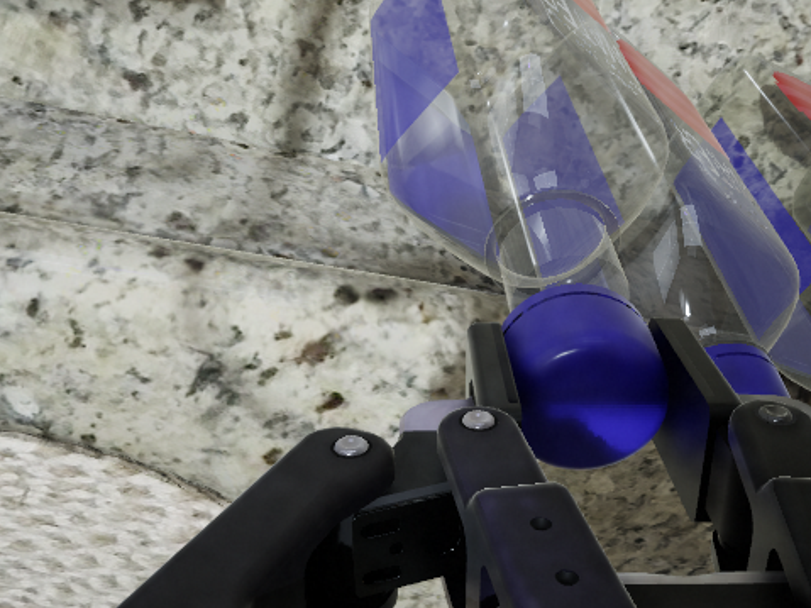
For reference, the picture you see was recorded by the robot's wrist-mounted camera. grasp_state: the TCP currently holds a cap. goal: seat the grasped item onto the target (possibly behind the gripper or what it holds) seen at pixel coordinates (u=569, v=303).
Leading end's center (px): (570, 351)
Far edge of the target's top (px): (581, 344)
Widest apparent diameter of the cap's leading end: 157 px
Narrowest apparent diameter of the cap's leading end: 129 px
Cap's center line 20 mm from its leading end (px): (589, 412)
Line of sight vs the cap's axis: 34.1 deg
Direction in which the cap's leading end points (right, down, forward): [-0.01, -0.50, 0.87]
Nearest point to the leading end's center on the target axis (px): (586, 358)
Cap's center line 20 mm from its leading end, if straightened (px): (593, 428)
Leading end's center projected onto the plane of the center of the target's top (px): (554, 296)

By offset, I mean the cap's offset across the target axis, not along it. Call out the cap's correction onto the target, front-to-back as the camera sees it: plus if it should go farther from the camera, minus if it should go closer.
+3 mm

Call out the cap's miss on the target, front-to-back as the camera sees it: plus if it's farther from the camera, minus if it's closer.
-3 mm

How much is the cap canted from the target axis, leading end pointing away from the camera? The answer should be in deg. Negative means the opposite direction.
11.6

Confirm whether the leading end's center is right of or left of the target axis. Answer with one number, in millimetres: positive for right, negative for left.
-3

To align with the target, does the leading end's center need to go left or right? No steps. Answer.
Right

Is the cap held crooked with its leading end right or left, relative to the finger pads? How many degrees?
Left, 0.5 deg
